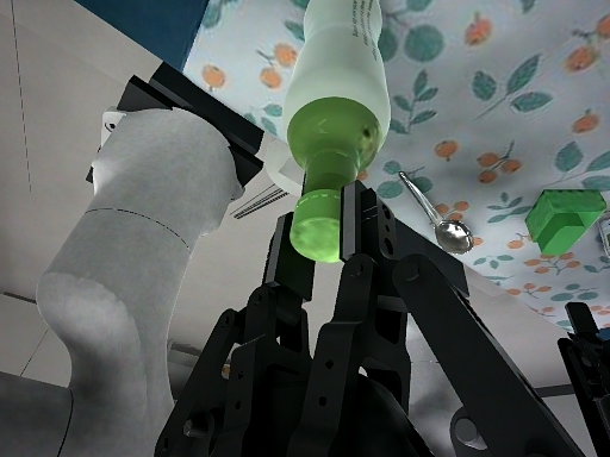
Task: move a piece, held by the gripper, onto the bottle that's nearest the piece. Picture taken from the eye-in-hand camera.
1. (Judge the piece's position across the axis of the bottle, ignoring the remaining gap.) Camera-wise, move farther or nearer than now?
Farther
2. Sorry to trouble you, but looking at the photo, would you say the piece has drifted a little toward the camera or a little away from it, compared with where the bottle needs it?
toward
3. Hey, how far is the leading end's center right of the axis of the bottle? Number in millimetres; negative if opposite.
0.0
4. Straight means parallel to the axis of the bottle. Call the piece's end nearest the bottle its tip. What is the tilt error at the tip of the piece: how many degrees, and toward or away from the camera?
3° away from the camera
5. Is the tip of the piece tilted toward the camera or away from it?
away
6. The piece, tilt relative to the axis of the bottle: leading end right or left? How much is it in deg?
Right, 2 deg
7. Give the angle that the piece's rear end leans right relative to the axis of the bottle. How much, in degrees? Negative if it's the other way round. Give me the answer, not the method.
-2
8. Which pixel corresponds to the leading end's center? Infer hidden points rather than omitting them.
[328, 214]
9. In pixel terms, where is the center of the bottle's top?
[329, 192]
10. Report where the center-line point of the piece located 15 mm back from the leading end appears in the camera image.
[324, 239]
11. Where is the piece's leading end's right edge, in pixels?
[362, 217]
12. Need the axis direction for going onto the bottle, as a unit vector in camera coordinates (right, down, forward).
[0.10, -0.78, 0.61]
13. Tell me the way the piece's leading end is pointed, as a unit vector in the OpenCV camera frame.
[0.14, -0.75, 0.65]
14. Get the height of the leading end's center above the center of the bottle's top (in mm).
15.7 mm
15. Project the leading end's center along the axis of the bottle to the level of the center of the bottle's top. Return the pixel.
[330, 189]
